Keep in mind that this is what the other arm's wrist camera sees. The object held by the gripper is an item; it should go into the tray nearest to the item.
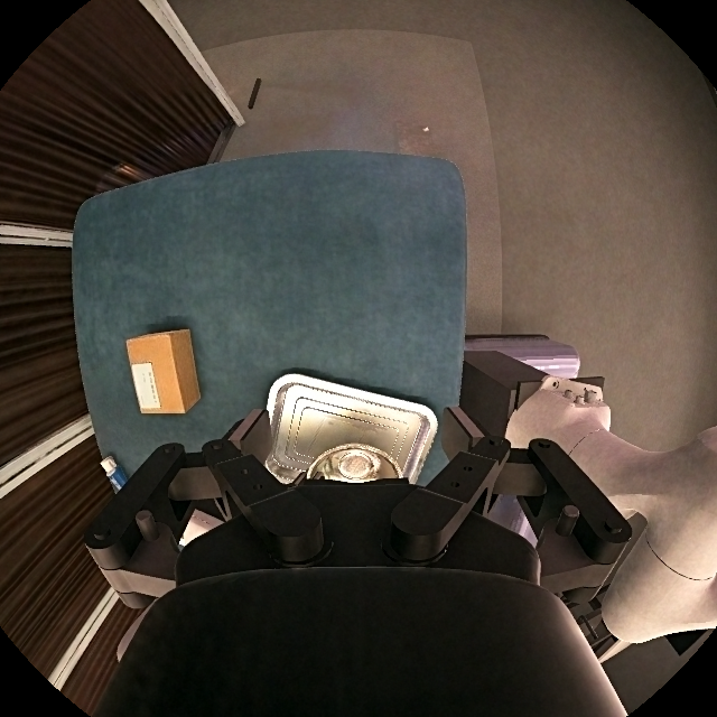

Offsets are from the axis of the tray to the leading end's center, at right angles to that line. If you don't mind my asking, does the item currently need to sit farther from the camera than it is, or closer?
closer

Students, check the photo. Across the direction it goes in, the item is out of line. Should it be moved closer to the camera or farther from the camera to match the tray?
Closer

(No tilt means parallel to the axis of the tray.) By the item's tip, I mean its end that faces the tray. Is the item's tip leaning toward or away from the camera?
It's leaning toward the camera.

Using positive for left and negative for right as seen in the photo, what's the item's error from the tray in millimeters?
-14 mm

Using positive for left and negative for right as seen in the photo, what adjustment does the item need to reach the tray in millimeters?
+14 mm

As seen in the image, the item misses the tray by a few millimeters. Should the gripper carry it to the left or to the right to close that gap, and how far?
To the left, 14 mm
